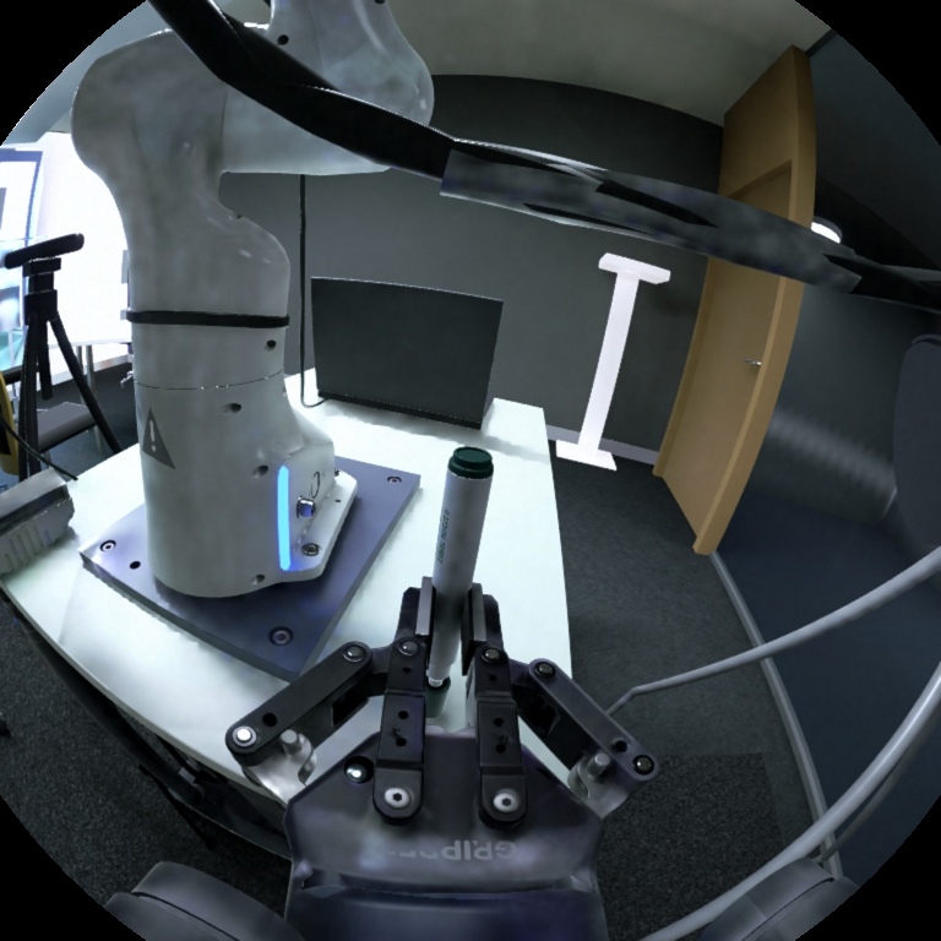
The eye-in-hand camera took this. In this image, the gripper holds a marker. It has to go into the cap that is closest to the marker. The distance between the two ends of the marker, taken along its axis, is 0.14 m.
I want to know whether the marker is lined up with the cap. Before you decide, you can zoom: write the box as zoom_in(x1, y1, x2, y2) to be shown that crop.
zoom_in(390, 620, 520, 750)
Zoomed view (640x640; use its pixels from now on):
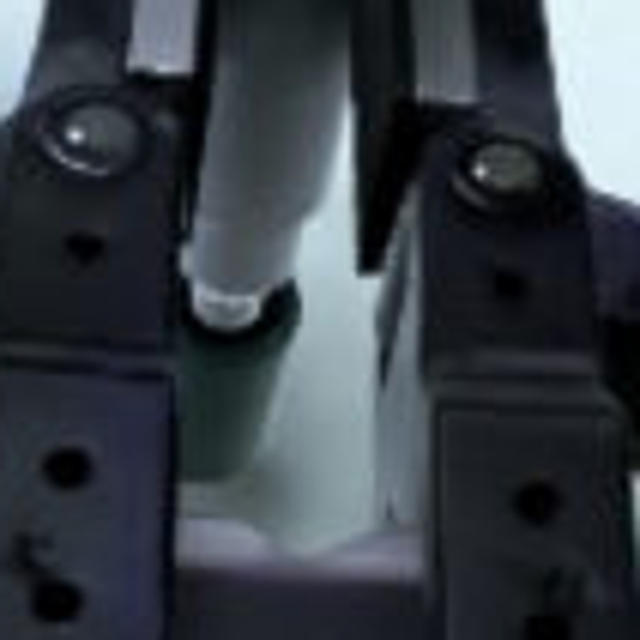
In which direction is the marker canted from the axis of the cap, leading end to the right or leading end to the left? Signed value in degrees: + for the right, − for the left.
1
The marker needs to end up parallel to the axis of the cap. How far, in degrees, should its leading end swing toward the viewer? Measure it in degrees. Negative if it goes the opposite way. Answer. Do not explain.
0
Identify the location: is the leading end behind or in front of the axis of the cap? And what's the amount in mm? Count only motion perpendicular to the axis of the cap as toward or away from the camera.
in front, 6 mm
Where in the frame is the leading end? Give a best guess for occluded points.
(223, 323)
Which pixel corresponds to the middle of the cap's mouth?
(227, 298)
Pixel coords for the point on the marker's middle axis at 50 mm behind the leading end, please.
(269, 43)
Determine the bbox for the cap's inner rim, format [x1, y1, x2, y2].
[168, 251, 287, 346]
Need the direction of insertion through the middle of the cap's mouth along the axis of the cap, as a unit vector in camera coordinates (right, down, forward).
[-0.16, 0.90, 0.41]
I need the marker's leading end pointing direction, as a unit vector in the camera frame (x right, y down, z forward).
[-0.15, 0.90, 0.42]
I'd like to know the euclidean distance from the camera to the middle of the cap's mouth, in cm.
23.6 cm
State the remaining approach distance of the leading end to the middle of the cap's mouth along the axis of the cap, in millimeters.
3 mm
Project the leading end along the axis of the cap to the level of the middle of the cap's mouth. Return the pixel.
(220, 339)
